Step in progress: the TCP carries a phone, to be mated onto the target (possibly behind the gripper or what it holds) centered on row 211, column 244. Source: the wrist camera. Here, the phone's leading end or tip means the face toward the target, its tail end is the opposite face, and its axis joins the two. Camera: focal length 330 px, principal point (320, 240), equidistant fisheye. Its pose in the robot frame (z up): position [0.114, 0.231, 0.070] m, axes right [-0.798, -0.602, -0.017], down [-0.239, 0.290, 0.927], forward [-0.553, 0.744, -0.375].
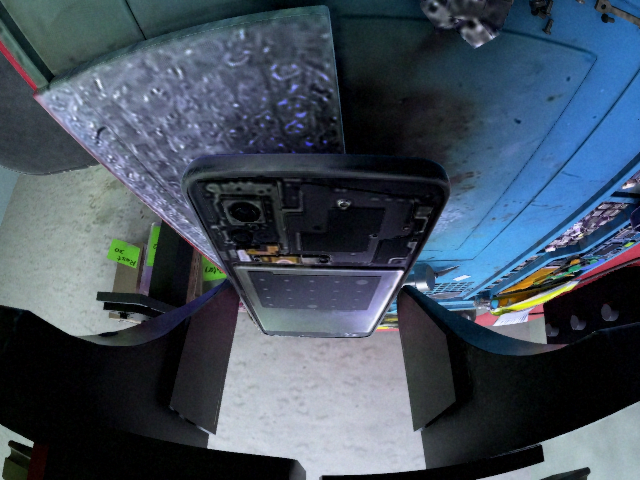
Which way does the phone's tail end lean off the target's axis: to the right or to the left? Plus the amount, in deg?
Left, 1°

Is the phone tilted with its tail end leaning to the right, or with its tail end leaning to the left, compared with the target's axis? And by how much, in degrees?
Left, 1°

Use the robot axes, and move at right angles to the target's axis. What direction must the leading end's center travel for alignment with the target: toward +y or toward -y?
+y

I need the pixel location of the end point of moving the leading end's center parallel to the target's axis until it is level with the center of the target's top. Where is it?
(317, 232)

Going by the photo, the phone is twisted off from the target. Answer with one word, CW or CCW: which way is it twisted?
CW

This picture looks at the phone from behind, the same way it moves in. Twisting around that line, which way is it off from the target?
Clockwise.

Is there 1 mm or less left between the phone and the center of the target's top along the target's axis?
No

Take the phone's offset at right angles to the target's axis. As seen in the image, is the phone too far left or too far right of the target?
Too far right

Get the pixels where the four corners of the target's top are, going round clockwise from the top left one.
(28, 96), (329, 7), (355, 268), (225, 270)

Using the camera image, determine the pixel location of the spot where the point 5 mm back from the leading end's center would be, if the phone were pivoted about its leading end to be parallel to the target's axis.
(316, 291)

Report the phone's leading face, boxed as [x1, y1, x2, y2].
[178, 153, 454, 328]

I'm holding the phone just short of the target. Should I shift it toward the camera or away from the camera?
I should shift it toward the camera.

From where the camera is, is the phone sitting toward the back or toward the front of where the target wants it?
back

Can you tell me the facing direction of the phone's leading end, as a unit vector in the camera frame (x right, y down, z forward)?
[0.02, -0.86, 0.51]

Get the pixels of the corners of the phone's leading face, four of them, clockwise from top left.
(178, 153), (454, 157), (371, 328), (263, 325)

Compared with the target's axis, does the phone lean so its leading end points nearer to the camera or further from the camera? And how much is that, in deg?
Further, 9°

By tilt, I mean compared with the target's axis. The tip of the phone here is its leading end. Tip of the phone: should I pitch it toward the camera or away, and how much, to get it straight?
Toward, 9°

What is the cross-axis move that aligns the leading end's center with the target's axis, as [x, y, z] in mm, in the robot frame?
[38.0, 1.4, 0.0]

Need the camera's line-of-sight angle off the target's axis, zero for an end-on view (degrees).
64°

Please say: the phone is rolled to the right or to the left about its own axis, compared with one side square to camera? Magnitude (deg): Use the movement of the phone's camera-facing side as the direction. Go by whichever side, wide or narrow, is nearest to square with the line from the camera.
Left, 1°

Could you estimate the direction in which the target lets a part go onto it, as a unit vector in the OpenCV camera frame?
[0.02, -0.93, 0.38]

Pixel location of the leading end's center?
(316, 280)

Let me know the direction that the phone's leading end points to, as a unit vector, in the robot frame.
[-0.09, 0.12, -0.99]

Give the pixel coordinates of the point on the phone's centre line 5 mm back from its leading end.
(316, 290)
